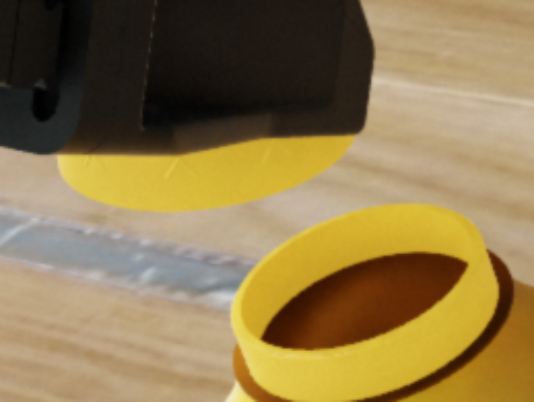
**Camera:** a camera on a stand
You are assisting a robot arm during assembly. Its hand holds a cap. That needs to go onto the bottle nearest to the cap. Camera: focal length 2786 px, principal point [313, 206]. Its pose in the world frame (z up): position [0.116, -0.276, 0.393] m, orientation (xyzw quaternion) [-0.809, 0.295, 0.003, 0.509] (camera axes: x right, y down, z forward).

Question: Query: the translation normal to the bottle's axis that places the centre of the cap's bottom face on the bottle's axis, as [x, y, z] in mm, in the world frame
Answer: [8.6, -12.3, 0.0]
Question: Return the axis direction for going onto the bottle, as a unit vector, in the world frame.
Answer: [0.00, 0.00, -1.00]
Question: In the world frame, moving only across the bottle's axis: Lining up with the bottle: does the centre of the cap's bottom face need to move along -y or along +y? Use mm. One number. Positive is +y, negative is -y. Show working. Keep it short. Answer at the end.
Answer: Move right ≈ 12.1 mm, along [0.95, -0.33, 0.00]
Move to the far side ≈ -8.9 mm, along [0.33, 0.95, 0.00]
y: 12.1 × -0.33 + -8.9 × 0.95 = -12.4 mm
Answer: -12.4
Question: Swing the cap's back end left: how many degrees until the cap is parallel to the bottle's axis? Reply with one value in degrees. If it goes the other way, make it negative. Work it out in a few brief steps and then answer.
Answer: Lower end at [207, 142]
10 mm back along its center line: [197, 74]
If it were straight, that would be at [183, 79]
The difference has a component of 14.9 px right
At about 7.55 px/mm, that's 14.9 / 7.55 = 2.0 mm
Its back end leans asin(2.0 / 10) = 12° that way, so its lower end points left
Answer: 12
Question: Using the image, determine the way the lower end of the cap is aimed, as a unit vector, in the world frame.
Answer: [-0.19, 0.04, -0.98]
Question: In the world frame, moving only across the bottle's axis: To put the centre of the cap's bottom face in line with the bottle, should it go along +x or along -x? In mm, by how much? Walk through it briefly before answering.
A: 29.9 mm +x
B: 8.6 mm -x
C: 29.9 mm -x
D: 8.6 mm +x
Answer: Move right ≈ 12.1 mm, along [0.95, -0.33, 0.00]
Move to the far side ≈ -8.9 mm, along [0.33, 0.95, 0.00]
x: 12.1 × 0.95 + -8.9 × 0.33 = 8.6 mm
Answer: D
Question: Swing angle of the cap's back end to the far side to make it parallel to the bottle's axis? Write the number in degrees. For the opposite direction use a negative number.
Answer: -1
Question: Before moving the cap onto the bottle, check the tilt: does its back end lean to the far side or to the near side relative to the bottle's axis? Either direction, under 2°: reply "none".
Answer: none
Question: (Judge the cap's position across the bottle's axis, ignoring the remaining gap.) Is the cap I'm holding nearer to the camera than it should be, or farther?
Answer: It's farther than it should be.
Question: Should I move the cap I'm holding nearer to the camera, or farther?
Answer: I should move it nearer.
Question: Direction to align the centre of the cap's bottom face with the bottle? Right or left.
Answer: right
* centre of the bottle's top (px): [355, 276]
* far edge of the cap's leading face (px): [187, 84]
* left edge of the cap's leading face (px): [59, 169]
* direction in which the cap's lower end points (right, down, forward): [0.12, 0.89, 0.45]
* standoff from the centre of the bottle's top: 22.5 mm
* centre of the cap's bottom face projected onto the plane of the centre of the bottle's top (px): [260, 277]
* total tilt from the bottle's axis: 11°
